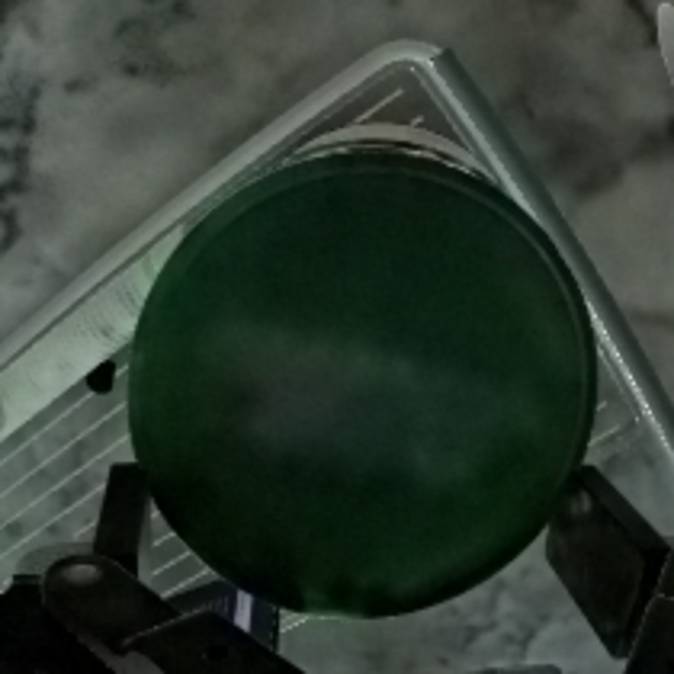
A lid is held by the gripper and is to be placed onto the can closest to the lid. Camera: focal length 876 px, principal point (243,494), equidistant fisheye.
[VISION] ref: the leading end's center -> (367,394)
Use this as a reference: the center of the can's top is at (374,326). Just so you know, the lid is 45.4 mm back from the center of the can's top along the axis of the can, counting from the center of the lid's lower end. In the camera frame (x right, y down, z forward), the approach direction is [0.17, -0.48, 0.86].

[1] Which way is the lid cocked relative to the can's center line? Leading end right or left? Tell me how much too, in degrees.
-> left, 12°
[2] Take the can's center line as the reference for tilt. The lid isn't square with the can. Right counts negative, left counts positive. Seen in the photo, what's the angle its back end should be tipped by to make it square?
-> 12°
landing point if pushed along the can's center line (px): (376,319)
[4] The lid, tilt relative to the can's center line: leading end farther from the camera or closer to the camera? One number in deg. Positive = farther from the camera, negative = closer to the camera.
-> +8
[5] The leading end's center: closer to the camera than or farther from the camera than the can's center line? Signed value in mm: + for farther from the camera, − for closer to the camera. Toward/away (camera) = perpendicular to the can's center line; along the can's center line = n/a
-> -1.7
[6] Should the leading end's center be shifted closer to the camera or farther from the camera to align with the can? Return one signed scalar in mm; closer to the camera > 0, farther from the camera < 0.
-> -1.7
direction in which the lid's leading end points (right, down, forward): [-0.05, -0.37, 0.93]
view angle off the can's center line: 18°
